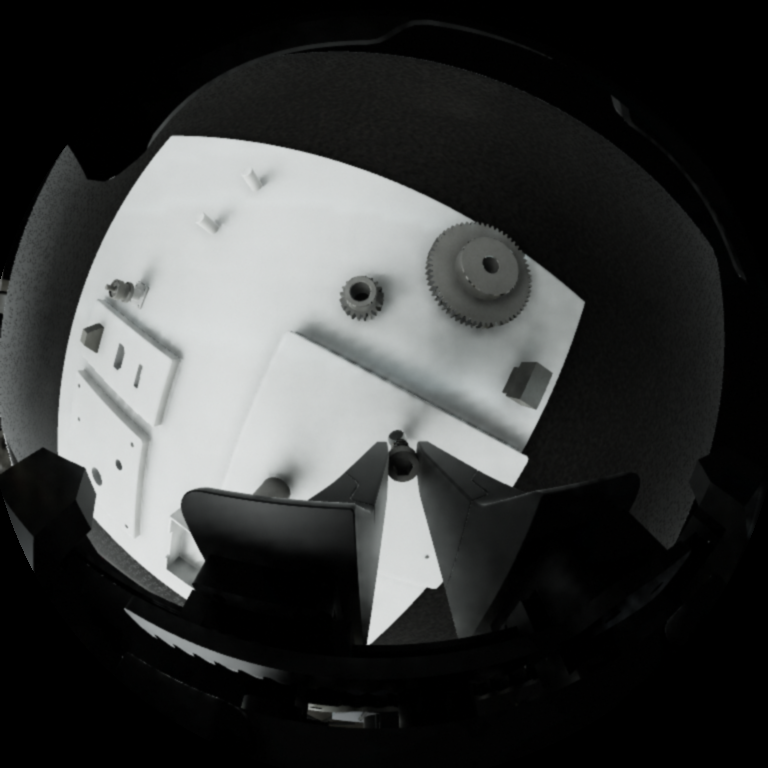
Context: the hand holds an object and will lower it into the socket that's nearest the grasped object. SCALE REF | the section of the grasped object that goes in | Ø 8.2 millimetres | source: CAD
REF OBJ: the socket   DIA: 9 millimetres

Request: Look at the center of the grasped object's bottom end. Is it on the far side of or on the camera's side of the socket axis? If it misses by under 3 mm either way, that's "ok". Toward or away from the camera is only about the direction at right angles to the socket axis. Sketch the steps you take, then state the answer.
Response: Leading end at (399, 446), socket at (397, 439)
Gap along the axis ≈ 7.4 mm
Pushed straight in, it lands at (398, 442)
Its miss has a component of 3.6 px away from the camera
Scale that way ≈ 1.91 px/mm
Offset = 3.6 / 1.91 = 1.9 mm
Answer: ok
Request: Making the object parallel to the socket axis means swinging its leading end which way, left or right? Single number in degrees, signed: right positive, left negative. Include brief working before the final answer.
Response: Leading end at (399, 446)
20 mm back along its center line: (401, 460)
If it were straight, that would be at (404, 461)
The difference has a component of 2.1 px left
At about 2.49 px/mm, that's 2.1 / 2.49 = 0.8 mm
Its tail end leans asin(0.8 / 20) = 2° that way, so its leading end points right
Answer: -2
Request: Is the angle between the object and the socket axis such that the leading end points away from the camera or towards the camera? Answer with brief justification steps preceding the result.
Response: Leading end at (399, 446)
20 mm back along its center line: (401, 460)
If it were straight, that would be at (404, 461)
The difference has a component of 1.7 px towards the camera
At about 2.3 px/mm, that's 1.7 / 2.3 = 0.7 mm
Its tail end leans asin(0.7 / 20) = 2° that way, so its leading end points away from the camera
Answer: Away
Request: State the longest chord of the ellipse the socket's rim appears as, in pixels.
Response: 18 px
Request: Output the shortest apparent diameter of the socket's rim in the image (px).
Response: 17 px
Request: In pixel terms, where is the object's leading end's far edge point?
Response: (402, 454)
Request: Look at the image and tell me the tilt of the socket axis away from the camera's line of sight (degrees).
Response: 16 degrees
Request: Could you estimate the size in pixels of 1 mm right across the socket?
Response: 2.0
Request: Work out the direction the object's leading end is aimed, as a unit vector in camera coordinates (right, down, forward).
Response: [0.02, -0.05, 1.00]
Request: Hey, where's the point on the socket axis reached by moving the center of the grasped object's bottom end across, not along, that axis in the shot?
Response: (398, 443)
